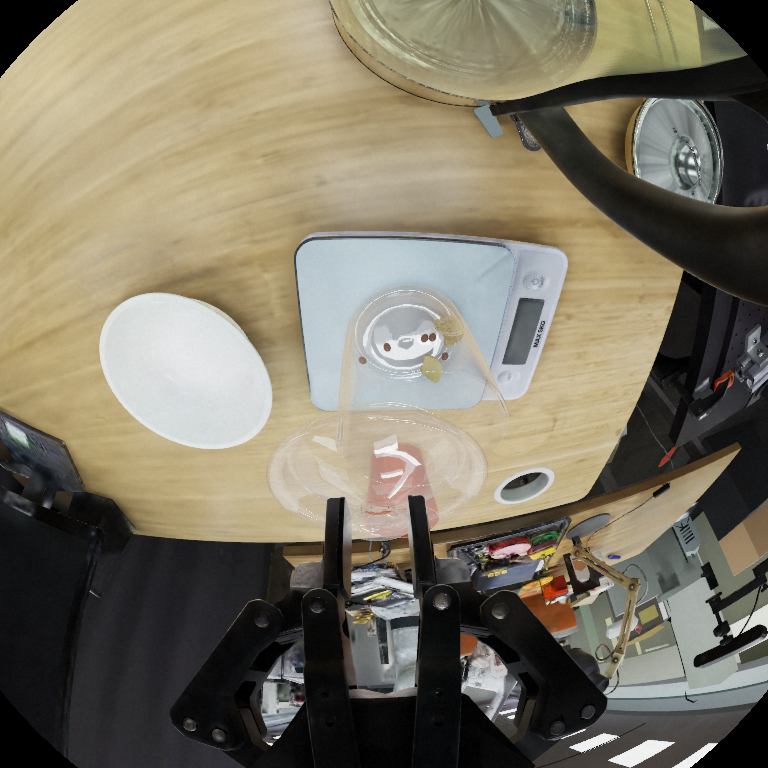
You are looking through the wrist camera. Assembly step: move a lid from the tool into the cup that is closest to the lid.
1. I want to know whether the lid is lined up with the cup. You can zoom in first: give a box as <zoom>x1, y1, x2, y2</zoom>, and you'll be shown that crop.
<zoom>180, 270, 590, 680</zoom>
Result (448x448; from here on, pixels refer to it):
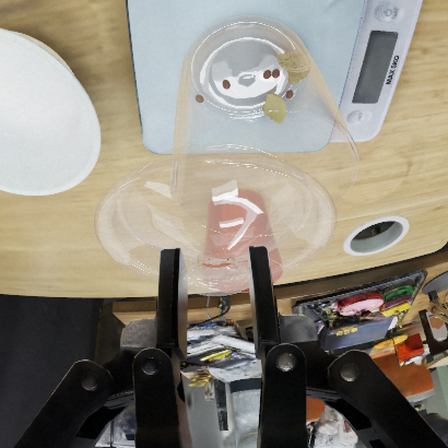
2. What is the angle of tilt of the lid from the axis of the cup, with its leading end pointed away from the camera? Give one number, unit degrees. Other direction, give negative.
0.0
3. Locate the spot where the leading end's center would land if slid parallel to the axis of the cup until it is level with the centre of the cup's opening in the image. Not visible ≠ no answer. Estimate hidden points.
[213, 176]
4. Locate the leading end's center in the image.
[215, 213]
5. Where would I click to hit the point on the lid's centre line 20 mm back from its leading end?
[216, 257]
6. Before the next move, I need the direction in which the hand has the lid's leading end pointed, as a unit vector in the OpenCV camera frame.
[-0.04, -0.65, 0.76]
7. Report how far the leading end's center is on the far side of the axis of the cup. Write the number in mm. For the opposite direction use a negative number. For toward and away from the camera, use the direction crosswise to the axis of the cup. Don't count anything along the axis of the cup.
-10.5
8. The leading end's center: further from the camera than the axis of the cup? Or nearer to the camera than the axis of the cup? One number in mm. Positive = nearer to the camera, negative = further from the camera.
10.5
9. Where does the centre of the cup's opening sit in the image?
[267, 185]
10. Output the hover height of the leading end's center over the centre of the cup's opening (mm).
20.4 mm
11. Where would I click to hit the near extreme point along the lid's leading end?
[199, 142]
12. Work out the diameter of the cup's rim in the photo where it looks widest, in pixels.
185 px
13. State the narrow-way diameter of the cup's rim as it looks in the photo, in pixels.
120 px
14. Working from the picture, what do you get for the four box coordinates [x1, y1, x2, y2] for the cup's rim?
[174, 112, 355, 235]
